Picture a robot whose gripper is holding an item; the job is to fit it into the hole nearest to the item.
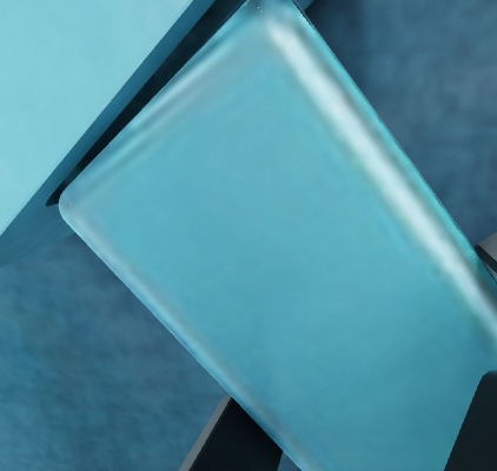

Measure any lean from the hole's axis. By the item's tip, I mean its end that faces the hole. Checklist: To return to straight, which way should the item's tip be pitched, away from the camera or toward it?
The tip should be pitched 2.3° away from the camera.
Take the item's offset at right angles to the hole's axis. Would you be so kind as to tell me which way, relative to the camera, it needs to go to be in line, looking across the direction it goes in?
Away from the camera
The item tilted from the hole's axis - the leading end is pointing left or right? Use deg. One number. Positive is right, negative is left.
0.8
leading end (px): (147, 103)
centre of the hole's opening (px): (142, 101)
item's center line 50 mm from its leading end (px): (292, 267)
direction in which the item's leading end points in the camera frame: [-0.65, -0.74, -0.18]
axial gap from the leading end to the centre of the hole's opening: 0.20 cm
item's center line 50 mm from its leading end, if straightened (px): (296, 266)
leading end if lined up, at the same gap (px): (148, 107)
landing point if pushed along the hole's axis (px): (140, 96)
